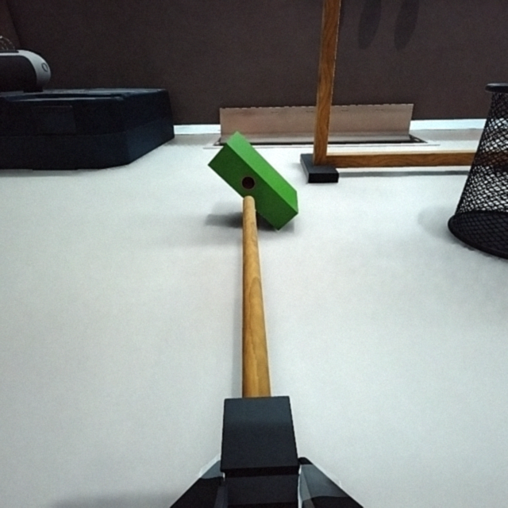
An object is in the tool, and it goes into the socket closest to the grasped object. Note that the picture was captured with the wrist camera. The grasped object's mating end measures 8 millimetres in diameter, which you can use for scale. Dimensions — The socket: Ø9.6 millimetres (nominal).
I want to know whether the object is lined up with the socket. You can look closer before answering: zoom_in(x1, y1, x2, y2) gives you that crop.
zoom_in(210, 140, 310, 240)
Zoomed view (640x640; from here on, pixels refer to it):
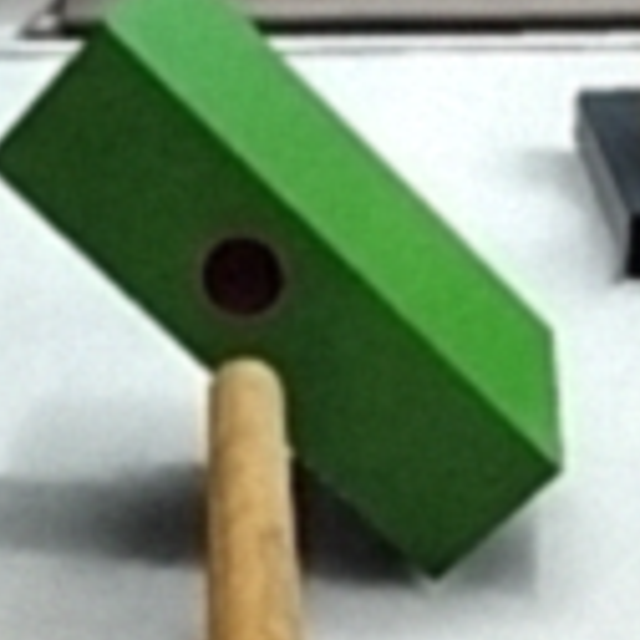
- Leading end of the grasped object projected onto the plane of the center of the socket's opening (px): (263, 329)
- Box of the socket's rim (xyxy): [201, 236, 283, 316]
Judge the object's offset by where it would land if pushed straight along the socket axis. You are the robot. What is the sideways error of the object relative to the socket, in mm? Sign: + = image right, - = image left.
+4.3 mm
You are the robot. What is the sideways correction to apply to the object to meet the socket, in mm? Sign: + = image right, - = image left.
-4.3 mm
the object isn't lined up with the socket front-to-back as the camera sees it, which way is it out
back, away from the camera
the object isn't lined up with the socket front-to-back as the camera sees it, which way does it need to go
forward, toward the camera
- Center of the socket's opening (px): (242, 277)
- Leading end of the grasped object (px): (244, 390)
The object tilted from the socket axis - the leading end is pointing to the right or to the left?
Left
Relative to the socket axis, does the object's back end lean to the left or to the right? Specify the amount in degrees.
Right, 6.8 deg
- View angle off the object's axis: 20.7 deg
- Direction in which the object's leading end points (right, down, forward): [-0.03, -0.51, 0.86]
